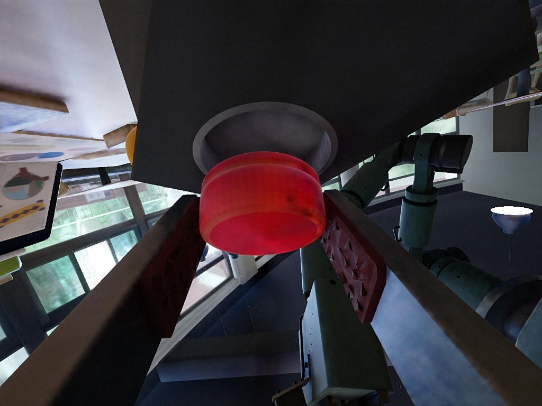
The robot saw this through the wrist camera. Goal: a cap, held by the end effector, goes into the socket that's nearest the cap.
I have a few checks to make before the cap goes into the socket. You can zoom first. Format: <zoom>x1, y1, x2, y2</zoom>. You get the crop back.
<zoom>160, 60, 390, 290</zoom>
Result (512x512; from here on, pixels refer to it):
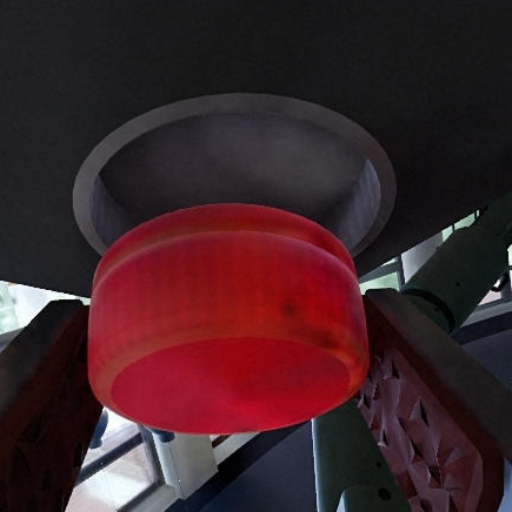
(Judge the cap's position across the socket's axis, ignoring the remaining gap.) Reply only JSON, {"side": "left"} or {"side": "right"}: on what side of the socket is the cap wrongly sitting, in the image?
{"side": "left"}
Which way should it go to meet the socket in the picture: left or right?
Right
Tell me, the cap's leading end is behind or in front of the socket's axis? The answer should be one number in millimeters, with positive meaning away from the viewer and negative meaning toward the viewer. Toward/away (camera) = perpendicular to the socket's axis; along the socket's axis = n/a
8.2
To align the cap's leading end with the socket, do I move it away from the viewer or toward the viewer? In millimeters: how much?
8.2 mm toward
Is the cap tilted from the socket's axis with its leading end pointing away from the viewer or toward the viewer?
Away
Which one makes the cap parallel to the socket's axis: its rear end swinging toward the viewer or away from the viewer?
Away
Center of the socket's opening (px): (236, 225)
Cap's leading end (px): (226, 296)
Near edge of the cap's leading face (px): (219, 201)
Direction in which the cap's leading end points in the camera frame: [-0.07, -0.84, 0.53]
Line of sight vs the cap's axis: 55 deg
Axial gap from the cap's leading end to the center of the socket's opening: 7.9 mm
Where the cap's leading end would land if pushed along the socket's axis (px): (224, 254)
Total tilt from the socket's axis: 8 deg
